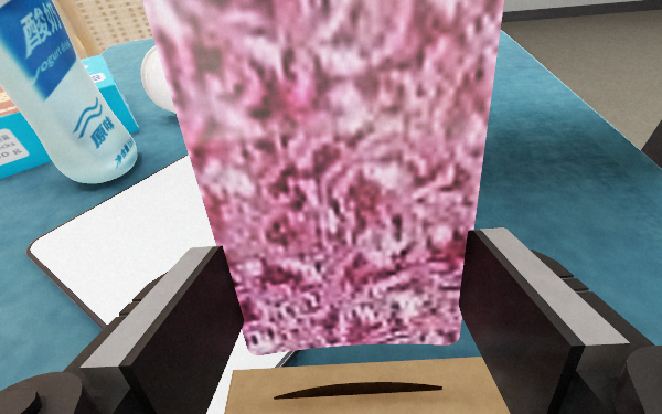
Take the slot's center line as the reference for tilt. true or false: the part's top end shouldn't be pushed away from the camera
true
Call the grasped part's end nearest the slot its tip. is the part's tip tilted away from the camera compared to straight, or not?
no
